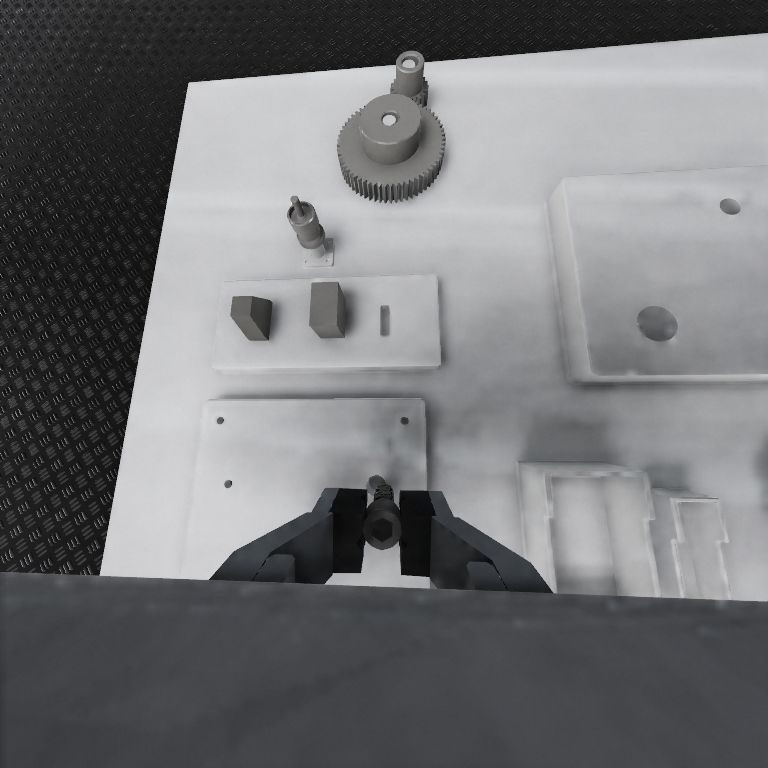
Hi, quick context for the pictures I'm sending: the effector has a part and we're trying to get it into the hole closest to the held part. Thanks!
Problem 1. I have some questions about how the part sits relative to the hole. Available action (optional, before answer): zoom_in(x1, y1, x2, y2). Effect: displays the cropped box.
zoom_in(350, 460, 450, 560)
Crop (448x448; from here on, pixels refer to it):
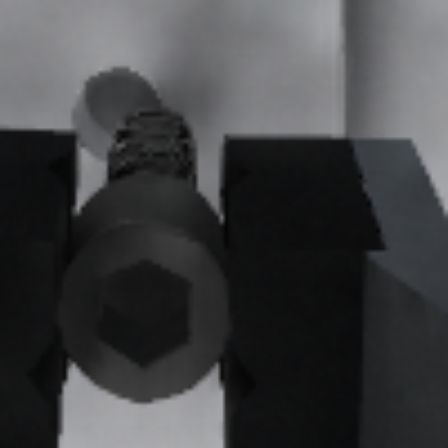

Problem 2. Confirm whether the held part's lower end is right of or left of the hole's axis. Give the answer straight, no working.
right

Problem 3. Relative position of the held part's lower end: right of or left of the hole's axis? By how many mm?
3.7 mm right

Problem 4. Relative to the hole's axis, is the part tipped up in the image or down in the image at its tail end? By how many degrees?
7 degrees down

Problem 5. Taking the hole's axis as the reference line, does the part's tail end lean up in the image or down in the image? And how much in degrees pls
7 degrees down

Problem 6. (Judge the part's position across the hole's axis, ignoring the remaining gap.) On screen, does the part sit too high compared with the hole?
No

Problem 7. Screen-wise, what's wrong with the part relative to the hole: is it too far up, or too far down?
It's too far down on the screen.

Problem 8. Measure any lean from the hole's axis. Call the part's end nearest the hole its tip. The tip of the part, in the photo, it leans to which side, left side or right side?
left

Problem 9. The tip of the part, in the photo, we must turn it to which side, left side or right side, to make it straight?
right

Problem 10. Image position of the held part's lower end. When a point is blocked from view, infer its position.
(153, 145)

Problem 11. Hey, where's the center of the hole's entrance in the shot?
(117, 114)

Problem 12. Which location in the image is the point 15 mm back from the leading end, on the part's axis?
(149, 220)

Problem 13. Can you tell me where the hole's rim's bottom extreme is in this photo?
(117, 162)

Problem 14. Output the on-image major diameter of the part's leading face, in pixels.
86

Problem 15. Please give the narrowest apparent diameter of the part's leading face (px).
83

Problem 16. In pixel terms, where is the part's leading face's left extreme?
(110, 145)

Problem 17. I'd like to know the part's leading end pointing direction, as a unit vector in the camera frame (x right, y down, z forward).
[0.02, 0.05, 1.00]

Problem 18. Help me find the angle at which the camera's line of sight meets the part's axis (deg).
22

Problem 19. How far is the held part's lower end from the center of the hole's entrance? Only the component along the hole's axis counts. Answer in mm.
Can't tell exactly when looking along the axis: probably 1 to 14 mm. A look from the side would help.

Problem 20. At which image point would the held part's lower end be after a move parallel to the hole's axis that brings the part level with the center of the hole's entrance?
(154, 137)
